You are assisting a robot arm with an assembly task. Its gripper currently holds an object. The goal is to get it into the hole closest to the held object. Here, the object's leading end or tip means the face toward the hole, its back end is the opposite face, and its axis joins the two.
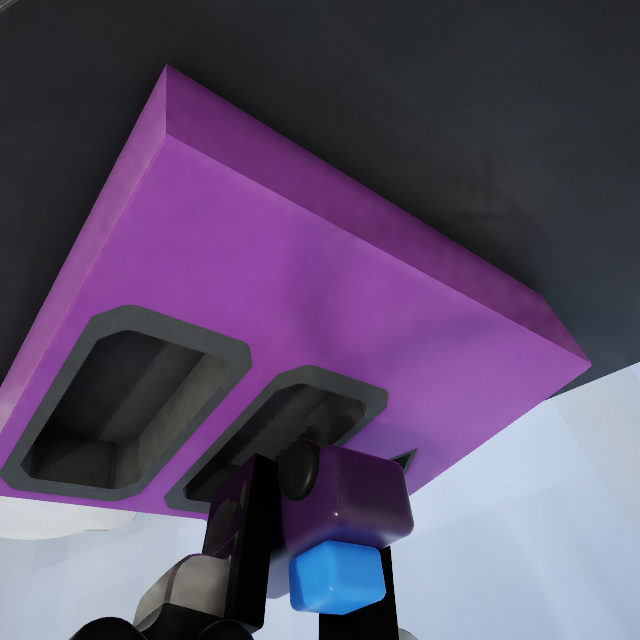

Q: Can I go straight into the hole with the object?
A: No. Swing the object's back end 6.4° right and 3.4° towards the camera, pivoting on its leading end. Shift the object 5.7 mm left. Then guide it straight in.
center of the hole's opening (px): (271, 453)
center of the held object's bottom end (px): (297, 481)
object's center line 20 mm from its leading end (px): (302, 559)
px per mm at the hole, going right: 3.6
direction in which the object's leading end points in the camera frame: [-0.09, -0.75, 0.65]
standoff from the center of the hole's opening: 9.5 mm
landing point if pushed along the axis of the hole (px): (291, 450)
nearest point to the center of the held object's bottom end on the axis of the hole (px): (276, 485)
